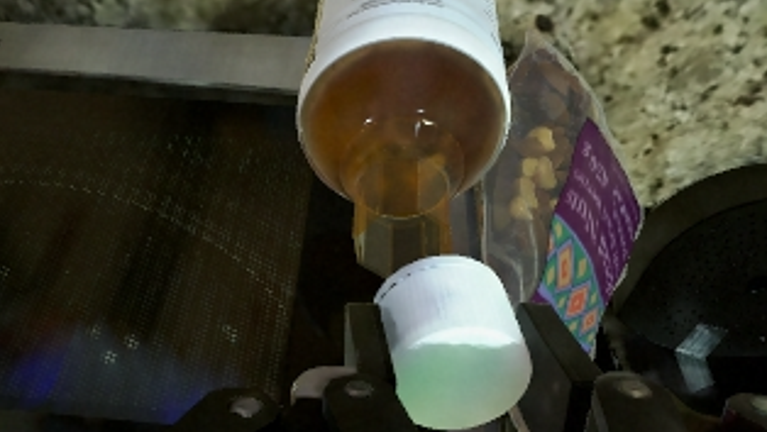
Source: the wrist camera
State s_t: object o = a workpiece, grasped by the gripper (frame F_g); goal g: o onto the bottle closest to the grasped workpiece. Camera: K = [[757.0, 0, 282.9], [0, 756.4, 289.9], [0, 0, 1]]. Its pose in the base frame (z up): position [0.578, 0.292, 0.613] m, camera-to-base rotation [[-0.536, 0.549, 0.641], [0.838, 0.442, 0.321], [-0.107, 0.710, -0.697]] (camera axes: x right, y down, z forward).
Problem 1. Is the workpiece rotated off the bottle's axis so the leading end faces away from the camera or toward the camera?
Away
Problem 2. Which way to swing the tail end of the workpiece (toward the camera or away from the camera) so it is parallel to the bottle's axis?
Away
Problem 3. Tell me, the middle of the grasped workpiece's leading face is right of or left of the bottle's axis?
Right
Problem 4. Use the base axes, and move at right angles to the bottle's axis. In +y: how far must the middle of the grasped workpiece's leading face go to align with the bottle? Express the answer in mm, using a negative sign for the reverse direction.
-5.7
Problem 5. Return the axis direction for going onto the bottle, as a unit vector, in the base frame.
[0.00, 0.00, -1.00]
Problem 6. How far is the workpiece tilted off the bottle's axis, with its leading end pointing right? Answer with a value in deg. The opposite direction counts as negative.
-5
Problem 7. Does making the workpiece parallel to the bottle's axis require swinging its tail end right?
No
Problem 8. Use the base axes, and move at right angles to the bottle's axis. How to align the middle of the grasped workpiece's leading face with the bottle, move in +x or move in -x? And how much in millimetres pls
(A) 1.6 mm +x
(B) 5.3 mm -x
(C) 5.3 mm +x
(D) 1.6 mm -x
C
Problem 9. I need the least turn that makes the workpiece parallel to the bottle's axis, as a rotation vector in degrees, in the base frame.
[1, 8, 0]
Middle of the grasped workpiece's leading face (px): (437, 308)
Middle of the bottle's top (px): (403, 245)
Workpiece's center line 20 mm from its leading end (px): (450, 370)
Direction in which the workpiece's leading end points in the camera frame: [0.03, -0.64, 0.77]
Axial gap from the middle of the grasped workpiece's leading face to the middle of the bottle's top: 22.2 mm
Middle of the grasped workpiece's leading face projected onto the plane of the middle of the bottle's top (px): (434, 243)
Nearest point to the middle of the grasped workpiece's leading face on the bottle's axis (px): (403, 309)
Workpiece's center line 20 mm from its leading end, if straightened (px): (441, 377)
